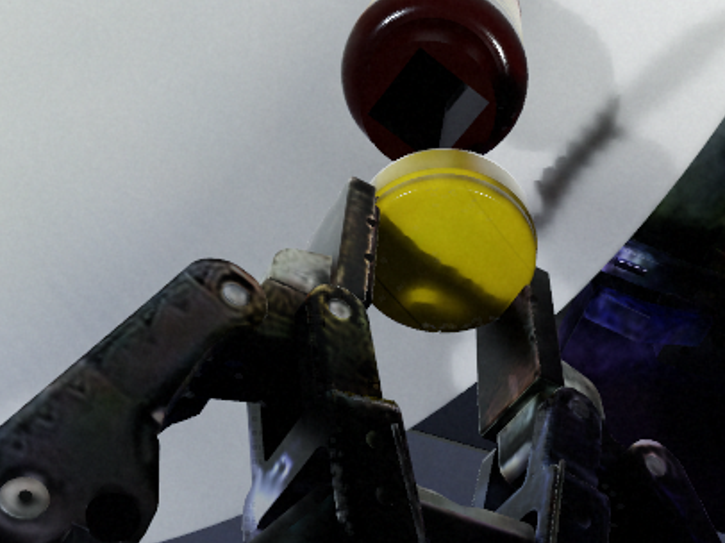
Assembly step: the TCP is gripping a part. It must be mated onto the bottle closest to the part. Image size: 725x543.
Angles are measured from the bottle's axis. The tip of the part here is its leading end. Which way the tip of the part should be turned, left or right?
It should be turned to the right.
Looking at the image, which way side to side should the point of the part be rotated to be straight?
Right
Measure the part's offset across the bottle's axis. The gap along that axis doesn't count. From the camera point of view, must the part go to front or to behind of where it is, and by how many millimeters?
To front, 19.6 mm
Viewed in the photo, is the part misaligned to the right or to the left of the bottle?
Right
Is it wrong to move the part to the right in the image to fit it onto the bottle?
Yes
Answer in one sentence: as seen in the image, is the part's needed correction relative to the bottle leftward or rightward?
Its needed correction is leftward.
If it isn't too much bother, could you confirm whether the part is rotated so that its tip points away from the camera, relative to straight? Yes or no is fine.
No
